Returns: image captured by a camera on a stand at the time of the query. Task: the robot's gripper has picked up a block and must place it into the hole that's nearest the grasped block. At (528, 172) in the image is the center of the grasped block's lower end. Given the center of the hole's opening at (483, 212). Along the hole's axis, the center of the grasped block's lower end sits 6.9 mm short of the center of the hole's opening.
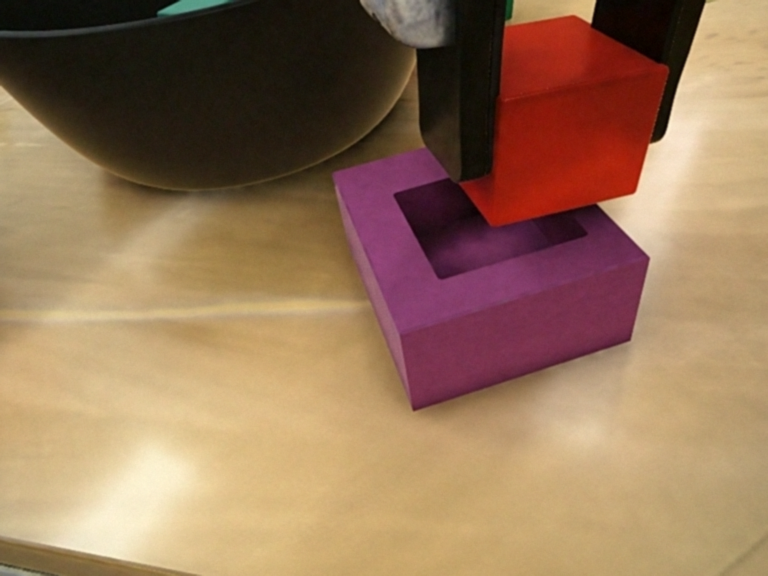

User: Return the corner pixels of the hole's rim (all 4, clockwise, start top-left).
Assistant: (392, 193), (519, 157), (590, 235), (439, 280)

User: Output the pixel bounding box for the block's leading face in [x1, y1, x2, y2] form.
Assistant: [433, 126, 638, 229]

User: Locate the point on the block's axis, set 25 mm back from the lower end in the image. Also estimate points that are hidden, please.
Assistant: (542, 59)

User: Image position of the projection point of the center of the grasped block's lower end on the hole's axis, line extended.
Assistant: (482, 187)

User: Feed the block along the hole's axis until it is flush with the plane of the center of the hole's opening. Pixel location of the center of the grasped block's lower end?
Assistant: (527, 197)

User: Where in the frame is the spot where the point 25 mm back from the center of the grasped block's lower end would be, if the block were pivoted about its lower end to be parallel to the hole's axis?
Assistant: (533, 62)

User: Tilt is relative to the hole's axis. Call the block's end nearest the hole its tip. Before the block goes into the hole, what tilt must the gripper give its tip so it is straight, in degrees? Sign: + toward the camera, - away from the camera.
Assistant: -2.7°

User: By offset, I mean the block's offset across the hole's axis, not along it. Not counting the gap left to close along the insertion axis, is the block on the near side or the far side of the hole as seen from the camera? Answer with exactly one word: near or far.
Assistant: far

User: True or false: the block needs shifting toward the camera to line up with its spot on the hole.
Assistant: True

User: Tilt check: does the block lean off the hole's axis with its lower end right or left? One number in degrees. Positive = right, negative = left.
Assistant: -4.1

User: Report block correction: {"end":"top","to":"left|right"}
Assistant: {"end":"top","to":"left"}

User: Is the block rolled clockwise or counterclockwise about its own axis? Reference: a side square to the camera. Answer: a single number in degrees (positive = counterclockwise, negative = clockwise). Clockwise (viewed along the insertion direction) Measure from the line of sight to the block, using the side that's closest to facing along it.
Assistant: +30.6

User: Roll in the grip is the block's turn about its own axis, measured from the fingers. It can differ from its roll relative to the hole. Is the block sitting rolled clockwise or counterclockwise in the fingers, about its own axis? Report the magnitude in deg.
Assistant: Clockwise, 0.5 degrees
